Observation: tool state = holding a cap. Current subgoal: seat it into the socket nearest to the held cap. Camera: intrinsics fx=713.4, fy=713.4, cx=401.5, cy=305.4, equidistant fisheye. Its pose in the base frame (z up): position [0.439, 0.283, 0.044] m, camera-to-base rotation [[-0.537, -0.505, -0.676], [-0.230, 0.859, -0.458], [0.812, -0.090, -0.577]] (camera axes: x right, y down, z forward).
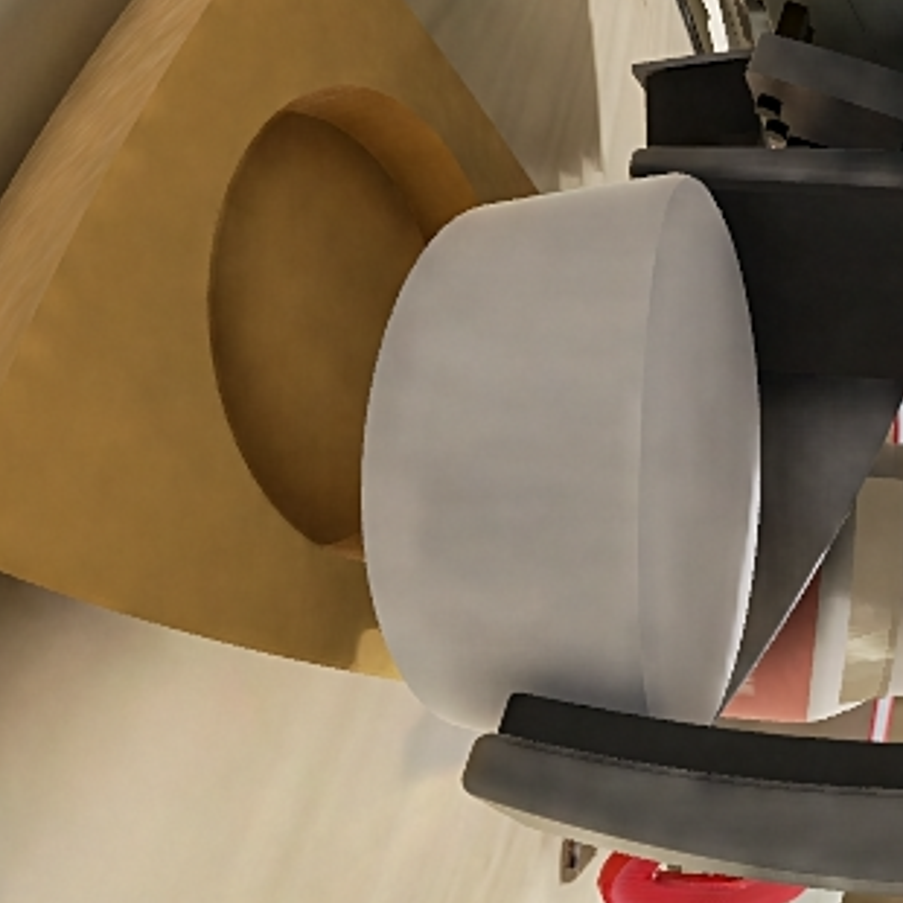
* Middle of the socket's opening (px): (396, 319)
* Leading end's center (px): (528, 467)
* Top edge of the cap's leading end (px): (518, 209)
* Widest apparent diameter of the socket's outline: 477 px
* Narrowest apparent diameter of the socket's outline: 296 px
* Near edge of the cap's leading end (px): (361, 508)
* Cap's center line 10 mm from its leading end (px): (623, 469)
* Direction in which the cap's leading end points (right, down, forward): [-0.81, 0.09, 0.58]
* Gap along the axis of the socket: 16.6 mm
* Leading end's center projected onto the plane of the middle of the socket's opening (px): (393, 463)
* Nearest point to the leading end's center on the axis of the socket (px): (527, 306)
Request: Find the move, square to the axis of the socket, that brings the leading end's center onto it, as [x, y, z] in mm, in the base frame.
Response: [6.0, -15.2, 0.0]
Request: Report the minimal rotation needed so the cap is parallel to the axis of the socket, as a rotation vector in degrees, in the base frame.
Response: [0, 0, 0]
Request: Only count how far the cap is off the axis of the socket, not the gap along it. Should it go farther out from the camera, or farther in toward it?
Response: Farther out from the camera, 1.2 mm.
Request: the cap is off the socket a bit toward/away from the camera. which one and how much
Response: toward, 1.2 mm
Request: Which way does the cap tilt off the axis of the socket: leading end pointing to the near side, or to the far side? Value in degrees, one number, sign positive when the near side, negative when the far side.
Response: -0.3
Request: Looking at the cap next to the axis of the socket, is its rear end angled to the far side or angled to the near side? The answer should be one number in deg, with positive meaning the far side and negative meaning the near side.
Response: -0.3
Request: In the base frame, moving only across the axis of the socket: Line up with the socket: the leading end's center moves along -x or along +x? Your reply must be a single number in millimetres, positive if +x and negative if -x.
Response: 6.0
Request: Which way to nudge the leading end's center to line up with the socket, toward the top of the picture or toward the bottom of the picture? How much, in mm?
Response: 16.3 mm up
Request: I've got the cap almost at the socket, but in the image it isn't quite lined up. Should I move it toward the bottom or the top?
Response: top
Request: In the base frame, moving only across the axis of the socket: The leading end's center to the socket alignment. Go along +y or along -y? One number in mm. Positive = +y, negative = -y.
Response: -15.2
